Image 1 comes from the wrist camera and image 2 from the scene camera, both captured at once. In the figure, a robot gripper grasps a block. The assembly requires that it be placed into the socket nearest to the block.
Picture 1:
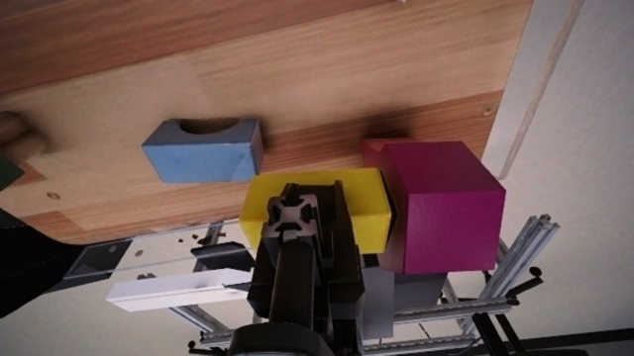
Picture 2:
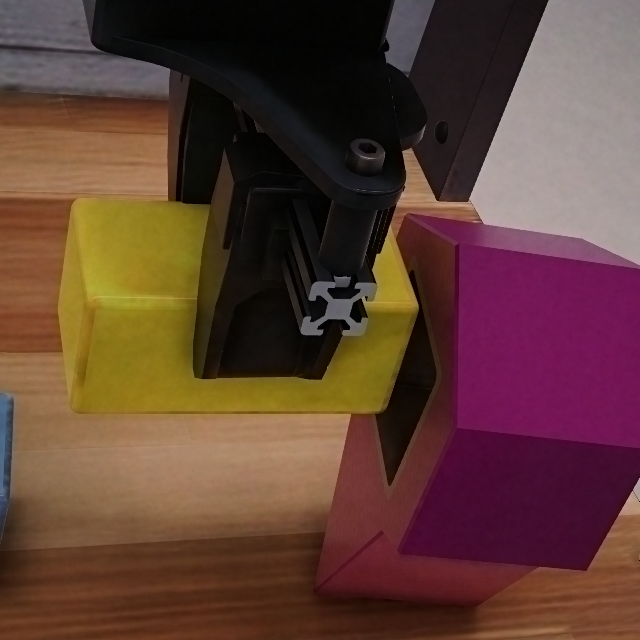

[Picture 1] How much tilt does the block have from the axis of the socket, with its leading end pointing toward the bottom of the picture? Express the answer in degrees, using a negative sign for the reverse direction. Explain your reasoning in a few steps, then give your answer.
Leading end at (382, 209)
50 mm back along its center line: (275, 215)
If it were straight, that would be at (272, 213)
The difference has a component of 1.5 px toward the bottom of the picture
At about 2.18 px/mm, that's 1.5 / 2.18 = 0.7 mm
Its back end leans asin(0.7 / 50) = 1° that way, so its leading end points toward the top of the picture
=> -1
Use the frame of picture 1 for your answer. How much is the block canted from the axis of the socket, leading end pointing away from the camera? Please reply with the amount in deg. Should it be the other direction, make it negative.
-6
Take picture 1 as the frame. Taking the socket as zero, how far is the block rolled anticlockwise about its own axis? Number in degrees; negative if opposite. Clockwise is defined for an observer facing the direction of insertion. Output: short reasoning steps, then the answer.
Across its leading end, its midline runs from (377, 187) to (389, 236)
Matched to the socket, that would run from (377, 187) to (389, 236)
So it's rolled about 0°
=> 0
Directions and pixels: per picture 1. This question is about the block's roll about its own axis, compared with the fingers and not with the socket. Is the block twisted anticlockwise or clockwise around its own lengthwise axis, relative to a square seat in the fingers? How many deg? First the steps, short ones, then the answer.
Across its leading end, its midline runs from (377, 187) to (389, 236)
Square in the fingers, that would run from (376, 188) to (389, 235)
So it's rolled about 2° clockwise
=> clockwise, 2 degrees
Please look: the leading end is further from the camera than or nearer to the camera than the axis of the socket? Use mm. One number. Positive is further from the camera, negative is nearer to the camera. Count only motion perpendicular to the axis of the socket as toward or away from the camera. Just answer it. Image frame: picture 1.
-12.4
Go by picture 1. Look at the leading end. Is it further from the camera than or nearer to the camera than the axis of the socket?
nearer
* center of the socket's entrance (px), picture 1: (382, 209)
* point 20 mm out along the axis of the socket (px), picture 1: (343, 211)
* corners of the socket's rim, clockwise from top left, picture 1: (380, 168), (397, 214), (384, 252), (371, 206)
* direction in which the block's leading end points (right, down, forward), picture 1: [1.00, -0.06, -0.08]
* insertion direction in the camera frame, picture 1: [1.00, -0.03, 0.03]
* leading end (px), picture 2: (387, 311)
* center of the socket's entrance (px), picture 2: (400, 377)
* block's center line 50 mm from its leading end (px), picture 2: (127, 306)
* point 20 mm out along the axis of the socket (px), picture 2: (299, 365)
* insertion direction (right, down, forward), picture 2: [0.96, 0.12, 0.25]
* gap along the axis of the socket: 3.7 mm
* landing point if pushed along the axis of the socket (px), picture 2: (405, 313)
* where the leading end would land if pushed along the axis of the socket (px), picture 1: (390, 209)
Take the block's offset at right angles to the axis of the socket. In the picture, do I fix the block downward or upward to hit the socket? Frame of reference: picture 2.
Fix it downward in the picture.
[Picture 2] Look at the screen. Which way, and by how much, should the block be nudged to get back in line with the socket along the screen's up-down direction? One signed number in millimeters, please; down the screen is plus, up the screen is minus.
+12.2 mm
